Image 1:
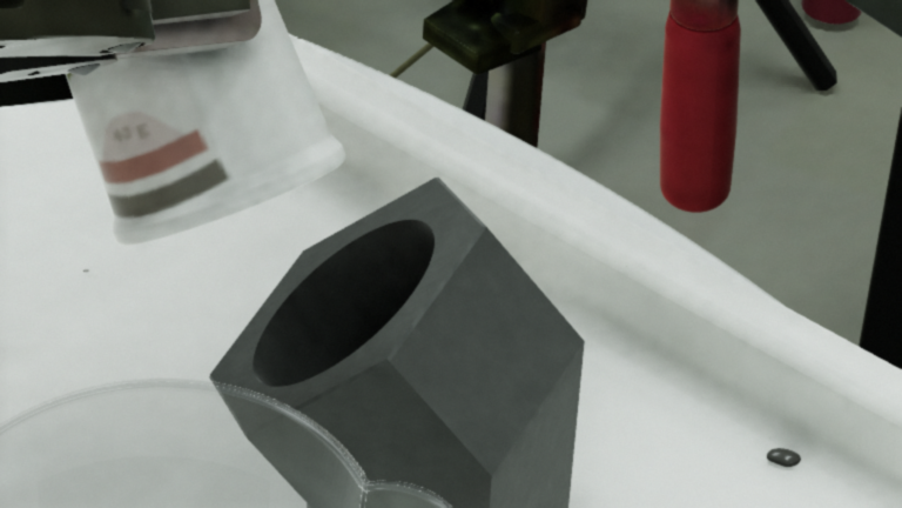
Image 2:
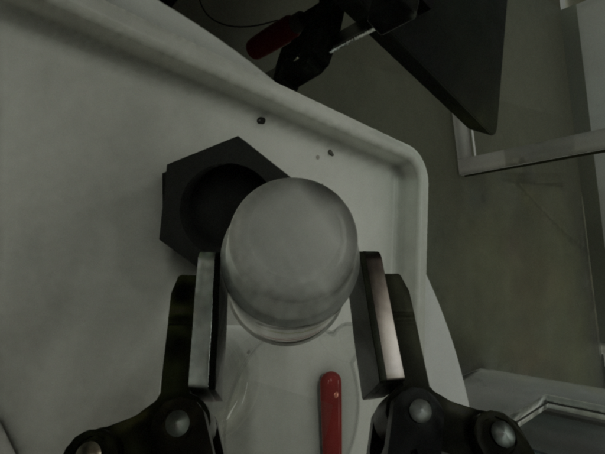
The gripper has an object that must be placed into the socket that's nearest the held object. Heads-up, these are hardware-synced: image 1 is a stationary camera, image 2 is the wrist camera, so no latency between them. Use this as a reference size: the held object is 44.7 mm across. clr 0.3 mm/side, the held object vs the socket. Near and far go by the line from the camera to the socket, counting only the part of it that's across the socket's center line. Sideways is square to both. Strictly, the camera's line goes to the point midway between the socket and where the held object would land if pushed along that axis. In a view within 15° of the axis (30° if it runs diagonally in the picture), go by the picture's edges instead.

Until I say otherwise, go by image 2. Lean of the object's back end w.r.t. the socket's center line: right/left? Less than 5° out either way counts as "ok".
ok
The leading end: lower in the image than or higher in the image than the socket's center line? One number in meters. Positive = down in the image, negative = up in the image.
0.0240
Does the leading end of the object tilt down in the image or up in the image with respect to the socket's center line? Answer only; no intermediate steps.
down
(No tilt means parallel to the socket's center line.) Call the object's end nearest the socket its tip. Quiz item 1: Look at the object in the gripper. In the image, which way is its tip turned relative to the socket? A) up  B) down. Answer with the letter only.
B
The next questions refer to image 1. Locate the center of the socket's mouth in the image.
[342, 302]
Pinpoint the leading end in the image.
[232, 203]
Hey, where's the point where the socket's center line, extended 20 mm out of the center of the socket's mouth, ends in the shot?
[279, 231]
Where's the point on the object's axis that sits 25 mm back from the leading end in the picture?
[184, 74]
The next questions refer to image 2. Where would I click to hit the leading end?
[286, 285]
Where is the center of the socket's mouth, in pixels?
[228, 211]
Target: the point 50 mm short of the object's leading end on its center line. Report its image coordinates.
[291, 254]
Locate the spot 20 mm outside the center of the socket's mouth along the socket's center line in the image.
[222, 216]
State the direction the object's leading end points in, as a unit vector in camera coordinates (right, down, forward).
[-0.06, 0.30, 0.95]
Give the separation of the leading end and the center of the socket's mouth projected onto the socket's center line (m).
0.0439 m
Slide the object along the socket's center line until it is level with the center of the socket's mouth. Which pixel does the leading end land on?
[285, 261]
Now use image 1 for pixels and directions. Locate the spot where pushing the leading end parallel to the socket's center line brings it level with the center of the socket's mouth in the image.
[380, 367]
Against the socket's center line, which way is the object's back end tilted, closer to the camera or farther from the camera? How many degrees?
farther, 15°
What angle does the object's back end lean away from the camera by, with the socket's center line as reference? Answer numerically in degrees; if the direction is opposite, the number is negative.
15
